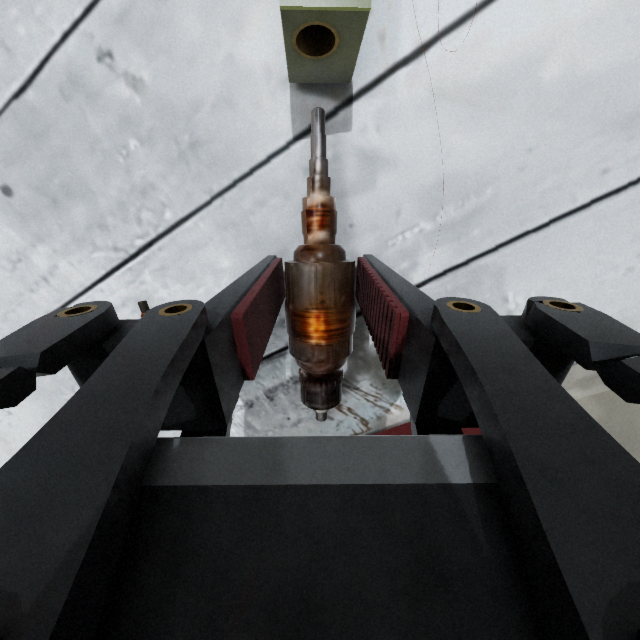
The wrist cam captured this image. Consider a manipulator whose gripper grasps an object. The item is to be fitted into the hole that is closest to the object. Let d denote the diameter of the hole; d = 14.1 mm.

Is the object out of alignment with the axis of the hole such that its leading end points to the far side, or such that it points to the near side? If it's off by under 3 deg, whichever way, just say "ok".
ok

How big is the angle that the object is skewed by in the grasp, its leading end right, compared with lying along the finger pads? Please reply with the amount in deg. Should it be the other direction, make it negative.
0

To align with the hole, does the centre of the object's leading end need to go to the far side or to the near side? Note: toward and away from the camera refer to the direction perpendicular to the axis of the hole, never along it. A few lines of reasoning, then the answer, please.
Leading end at [318, 110], hole at [315, 41]
Gap along the axis ≈ 17.0 mm
Pushed straight in, it lands at [317, 55]
Its miss has a component of 13.9 px to the far side
Scale that way ≈ 2.08 px/mm
Offset = 13.9 / 2.08 = 6.7 mm
Answer: near side

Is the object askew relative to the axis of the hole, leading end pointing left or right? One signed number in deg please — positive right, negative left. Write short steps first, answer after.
Leading end at [318, 110]
50 mm back along its center line: [319, 240]
If it were straight, that would be at [320, 240]
The difference has a component of 0.9 px left
At about 2.13 px/mm, that's 0.9 / 2.13 = 0.4 mm
Its rear end leans asin(0.4 / 50) = 0° that way
Answer: 0

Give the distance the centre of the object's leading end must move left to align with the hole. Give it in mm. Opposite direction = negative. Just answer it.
+0.5

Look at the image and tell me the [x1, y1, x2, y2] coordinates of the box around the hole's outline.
[295, 24, 335, 56]

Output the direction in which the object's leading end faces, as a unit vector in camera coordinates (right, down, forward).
[-0.01, -0.96, -0.30]

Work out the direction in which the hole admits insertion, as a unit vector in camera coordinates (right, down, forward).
[-0.02, -0.95, -0.31]

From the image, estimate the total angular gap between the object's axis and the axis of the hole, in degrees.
1 deg
